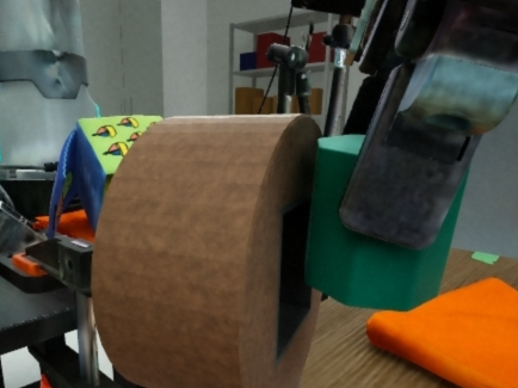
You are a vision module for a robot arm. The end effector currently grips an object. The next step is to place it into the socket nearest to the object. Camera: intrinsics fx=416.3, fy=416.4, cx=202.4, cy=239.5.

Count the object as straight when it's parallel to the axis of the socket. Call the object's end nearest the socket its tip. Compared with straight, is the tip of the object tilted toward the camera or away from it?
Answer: The tip is tilted 15° toward the camera.
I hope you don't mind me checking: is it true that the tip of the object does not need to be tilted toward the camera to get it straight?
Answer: Yes
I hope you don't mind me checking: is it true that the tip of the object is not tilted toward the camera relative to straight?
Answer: No
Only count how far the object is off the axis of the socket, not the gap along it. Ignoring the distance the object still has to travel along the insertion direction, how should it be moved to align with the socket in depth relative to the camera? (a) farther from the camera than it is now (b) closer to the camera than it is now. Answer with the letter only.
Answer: a
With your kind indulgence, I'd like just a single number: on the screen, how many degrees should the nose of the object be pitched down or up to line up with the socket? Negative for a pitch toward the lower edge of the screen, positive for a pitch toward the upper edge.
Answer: +2°
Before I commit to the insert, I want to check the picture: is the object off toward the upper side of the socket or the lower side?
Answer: It's off toward the upper side in the picture.
